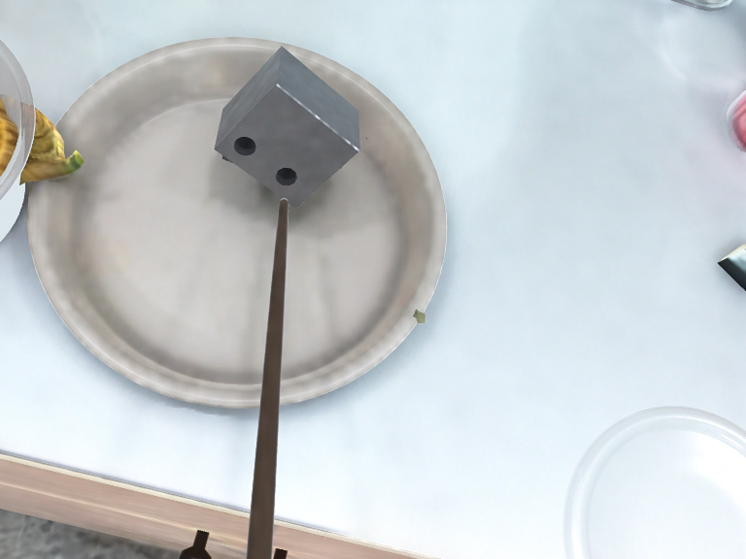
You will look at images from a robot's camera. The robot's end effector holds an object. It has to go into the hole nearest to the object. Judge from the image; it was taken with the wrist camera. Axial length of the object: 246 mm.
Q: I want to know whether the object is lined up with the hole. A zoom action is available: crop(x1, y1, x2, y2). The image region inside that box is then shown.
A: crop(230, 130, 340, 240)
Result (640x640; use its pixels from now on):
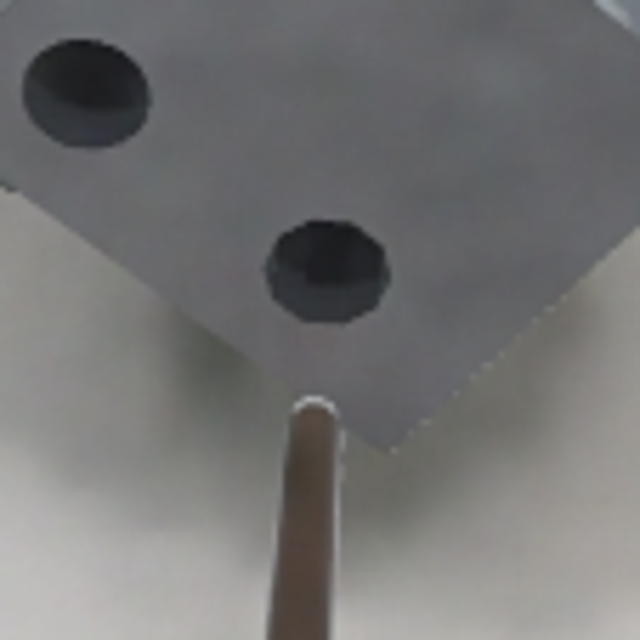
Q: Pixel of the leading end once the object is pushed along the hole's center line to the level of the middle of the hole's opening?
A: (328, 252)
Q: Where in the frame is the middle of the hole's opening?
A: (327, 272)
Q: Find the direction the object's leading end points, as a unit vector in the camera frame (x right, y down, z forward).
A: [-0.04, -0.71, 0.71]
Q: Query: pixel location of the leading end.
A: (314, 413)
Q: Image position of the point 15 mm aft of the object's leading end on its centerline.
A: (305, 549)
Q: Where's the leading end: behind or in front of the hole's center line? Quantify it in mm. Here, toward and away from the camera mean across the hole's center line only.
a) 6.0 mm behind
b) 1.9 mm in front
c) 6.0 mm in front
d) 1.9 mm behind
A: b
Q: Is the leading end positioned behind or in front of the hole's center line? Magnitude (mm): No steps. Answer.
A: 1.9 mm in front
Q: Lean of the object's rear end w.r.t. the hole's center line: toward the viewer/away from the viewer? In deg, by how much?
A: 3° away
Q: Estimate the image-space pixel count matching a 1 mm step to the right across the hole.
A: 13.2
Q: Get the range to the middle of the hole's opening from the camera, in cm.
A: 34.8 cm
